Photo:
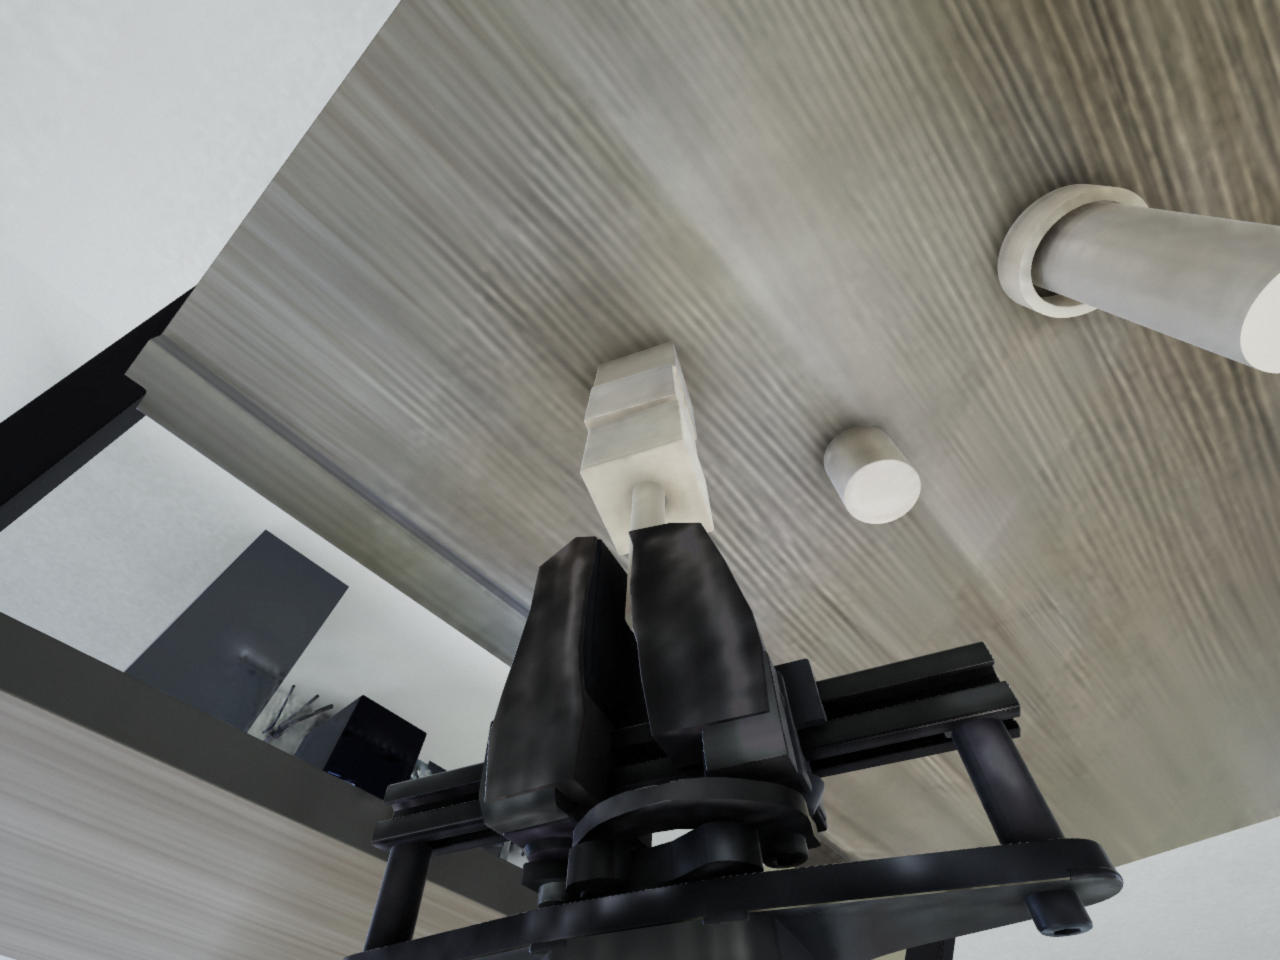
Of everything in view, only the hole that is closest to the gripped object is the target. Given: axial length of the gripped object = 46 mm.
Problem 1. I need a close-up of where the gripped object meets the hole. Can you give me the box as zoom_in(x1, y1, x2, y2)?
zoom_in(600, 450, 700, 550)
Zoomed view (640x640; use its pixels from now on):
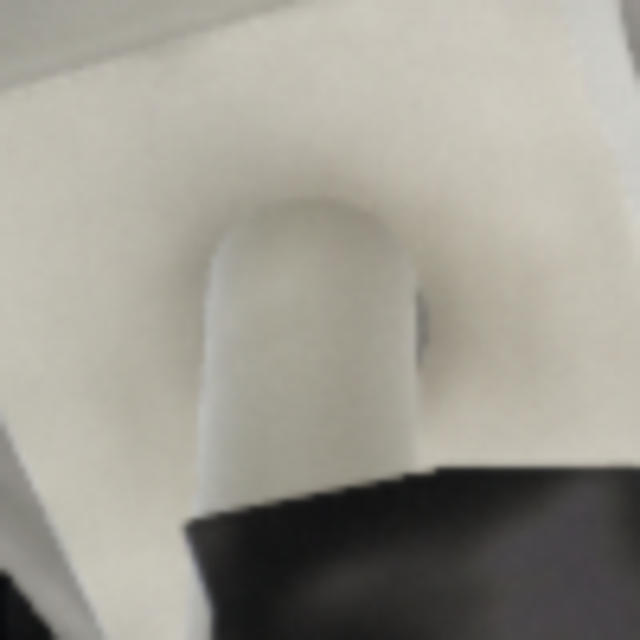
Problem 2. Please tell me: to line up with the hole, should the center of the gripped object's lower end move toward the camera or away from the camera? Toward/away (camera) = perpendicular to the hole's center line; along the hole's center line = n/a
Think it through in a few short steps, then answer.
Leading end at (312, 278), hole at (315, 326)
Gap along the axis ≈ 0.7 mm
Pushed straight in, it lands at (312, 269)
Its miss has a component of 57.3 px toward the camera
Scale that way ≈ 19.9 px/mm
Offset = 57.3 / 19.9 = 2.9 mm
Final answer: away
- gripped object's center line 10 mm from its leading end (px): (309, 416)
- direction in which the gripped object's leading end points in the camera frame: [0.02, -0.53, 0.85]
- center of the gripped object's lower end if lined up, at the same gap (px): (315, 335)
